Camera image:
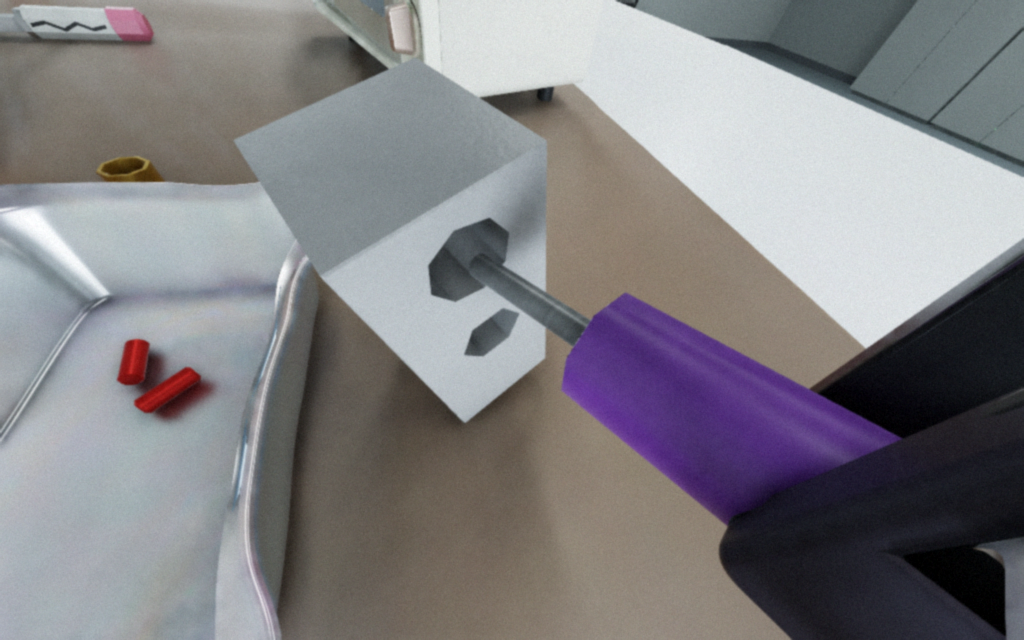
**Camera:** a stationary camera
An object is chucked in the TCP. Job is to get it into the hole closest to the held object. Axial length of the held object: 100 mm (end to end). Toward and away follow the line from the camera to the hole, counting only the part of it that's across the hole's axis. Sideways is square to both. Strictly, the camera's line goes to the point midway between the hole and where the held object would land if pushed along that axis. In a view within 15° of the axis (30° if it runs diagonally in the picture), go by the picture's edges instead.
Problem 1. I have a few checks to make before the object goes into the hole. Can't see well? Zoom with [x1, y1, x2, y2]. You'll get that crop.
[280, 40, 850, 610]
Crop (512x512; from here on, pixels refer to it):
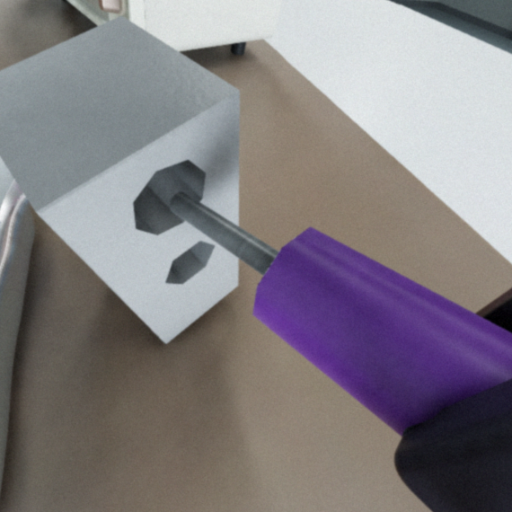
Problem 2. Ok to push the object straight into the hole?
No. Swing the object's back end 8 deg left and 8 deg to the far side, pivoting on its leading end. Then guide it straight in.
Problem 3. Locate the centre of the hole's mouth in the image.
[171, 200]
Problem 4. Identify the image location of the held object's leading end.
[176, 201]
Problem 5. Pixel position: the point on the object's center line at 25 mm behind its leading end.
[246, 247]
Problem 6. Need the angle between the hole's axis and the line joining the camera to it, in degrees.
53
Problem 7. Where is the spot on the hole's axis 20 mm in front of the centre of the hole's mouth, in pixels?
[219, 248]
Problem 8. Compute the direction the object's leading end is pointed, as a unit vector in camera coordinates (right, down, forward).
[-0.67, -0.50, 0.55]
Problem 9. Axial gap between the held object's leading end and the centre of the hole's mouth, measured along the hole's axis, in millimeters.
1 mm
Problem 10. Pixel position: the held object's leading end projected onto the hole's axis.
[174, 202]
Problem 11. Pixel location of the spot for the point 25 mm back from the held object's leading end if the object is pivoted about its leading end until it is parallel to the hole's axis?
[239, 263]
